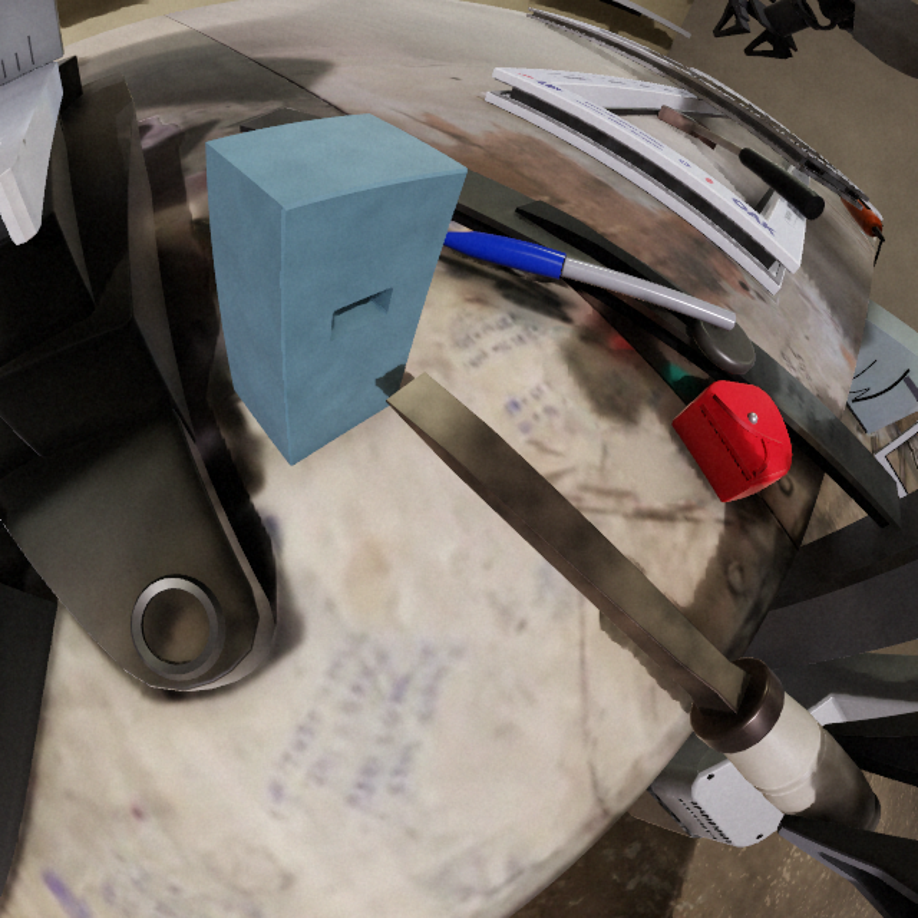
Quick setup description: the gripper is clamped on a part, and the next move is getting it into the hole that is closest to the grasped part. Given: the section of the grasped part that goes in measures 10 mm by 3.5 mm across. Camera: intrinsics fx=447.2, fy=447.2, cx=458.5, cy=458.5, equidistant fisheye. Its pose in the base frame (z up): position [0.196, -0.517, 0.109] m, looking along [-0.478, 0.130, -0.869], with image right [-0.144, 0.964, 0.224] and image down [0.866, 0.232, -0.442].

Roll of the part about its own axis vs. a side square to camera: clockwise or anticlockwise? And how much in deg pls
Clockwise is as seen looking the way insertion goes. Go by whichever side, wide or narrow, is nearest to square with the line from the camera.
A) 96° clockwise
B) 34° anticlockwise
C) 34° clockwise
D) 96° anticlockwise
C
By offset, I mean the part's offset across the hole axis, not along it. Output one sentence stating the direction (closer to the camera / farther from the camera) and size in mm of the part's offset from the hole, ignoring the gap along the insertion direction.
The part is 0.9 mm closer to the camera.
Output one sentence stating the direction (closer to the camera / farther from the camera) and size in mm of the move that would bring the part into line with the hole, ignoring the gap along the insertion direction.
Move it 0.9 mm farther from the camera.
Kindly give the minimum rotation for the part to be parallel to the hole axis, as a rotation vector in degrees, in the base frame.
[3, -3, -5]
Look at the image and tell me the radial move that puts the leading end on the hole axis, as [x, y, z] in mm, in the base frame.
[-2.9, 2.2, 1.1]
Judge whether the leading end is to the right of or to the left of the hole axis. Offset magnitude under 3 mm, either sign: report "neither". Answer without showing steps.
Left
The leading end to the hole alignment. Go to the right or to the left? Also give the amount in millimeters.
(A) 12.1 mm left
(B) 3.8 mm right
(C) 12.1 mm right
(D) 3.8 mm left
B
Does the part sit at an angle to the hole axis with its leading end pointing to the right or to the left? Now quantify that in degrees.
Left, 2°
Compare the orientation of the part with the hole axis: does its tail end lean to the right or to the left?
Right
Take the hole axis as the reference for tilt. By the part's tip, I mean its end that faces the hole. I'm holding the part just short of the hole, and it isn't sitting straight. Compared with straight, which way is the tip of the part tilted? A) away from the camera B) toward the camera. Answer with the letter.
B
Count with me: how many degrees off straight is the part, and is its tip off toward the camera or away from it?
6 degrees, toward the camera.
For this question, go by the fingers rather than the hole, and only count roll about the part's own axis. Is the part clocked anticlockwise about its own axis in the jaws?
No
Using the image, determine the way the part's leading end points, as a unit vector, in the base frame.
[-0.53, -0.85, 0.08]
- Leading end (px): (405, 386)
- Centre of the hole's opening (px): (361, 313)
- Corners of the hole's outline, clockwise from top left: (332, 311), (393, 286), (386, 315), (330, 341)
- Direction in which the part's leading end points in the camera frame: [-0.72, -0.69, 0.08]
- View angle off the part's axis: 74°
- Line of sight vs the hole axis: 57°
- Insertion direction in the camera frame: [-0.68, -0.71, 0.19]
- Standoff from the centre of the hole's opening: 18.0 mm
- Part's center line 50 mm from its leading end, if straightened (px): (607, 595)
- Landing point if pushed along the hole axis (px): (346, 325)
